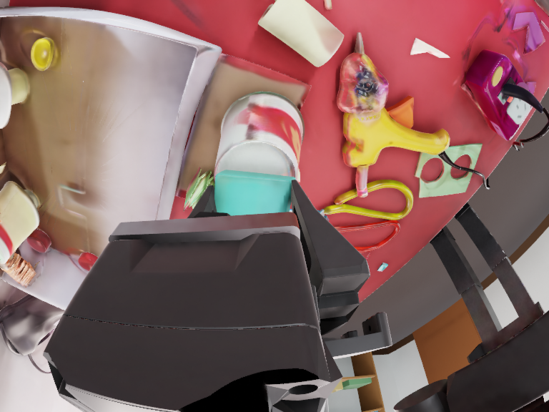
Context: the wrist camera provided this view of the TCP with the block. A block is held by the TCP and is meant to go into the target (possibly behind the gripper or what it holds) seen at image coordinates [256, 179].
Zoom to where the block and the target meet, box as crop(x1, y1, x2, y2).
crop(160, 100, 330, 270)
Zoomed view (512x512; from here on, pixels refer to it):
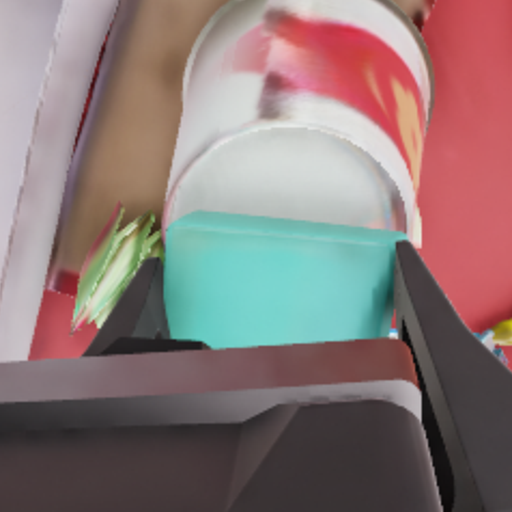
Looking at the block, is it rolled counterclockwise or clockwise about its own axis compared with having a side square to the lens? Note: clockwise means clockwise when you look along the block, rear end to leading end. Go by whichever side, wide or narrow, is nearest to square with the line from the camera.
clockwise
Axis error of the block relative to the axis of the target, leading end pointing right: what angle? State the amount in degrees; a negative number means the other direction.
1
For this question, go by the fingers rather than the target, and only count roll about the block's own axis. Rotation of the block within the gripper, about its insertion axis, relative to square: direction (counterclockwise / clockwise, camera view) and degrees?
clockwise, 11°
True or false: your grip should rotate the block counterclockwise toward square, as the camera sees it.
True
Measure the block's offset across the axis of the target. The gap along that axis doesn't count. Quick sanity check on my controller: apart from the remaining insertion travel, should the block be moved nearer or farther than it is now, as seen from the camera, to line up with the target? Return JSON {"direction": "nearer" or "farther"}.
{"direction": "nearer"}
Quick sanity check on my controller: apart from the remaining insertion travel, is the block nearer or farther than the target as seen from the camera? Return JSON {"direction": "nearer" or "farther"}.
{"direction": "farther"}
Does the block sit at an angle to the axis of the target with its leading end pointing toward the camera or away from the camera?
away
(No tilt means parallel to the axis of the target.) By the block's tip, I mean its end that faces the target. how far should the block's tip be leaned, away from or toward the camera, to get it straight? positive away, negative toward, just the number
-7°
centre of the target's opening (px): [288, 240]
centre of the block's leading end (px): [287, 303]
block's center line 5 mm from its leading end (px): [287, 315]
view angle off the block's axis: 31 degrees
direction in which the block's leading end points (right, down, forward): [-0.05, -0.53, 0.85]
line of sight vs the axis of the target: 33 degrees
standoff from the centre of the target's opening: 2.8 mm
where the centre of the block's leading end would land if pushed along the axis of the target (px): [287, 295]
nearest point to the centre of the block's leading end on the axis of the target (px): [288, 247]
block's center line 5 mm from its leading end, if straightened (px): [287, 318]
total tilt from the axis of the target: 7 degrees
